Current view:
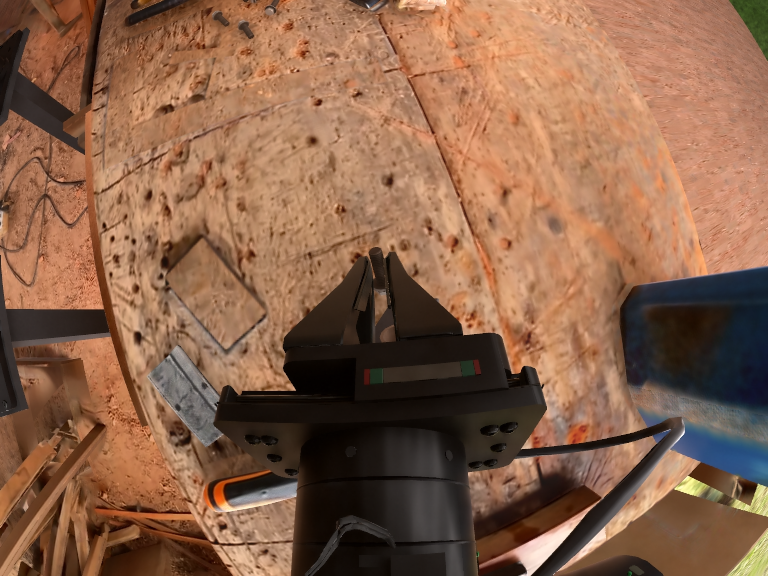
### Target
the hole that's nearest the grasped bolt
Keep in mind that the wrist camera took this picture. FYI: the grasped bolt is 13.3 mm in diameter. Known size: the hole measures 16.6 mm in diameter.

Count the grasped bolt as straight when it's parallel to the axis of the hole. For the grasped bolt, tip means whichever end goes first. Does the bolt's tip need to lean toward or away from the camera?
It needs to lean toward the camera.
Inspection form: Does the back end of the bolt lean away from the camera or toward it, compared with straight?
The back end leans 8° toward the camera.
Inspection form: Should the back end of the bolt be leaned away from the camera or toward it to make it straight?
The back end should be leaned 8° away from the camera.
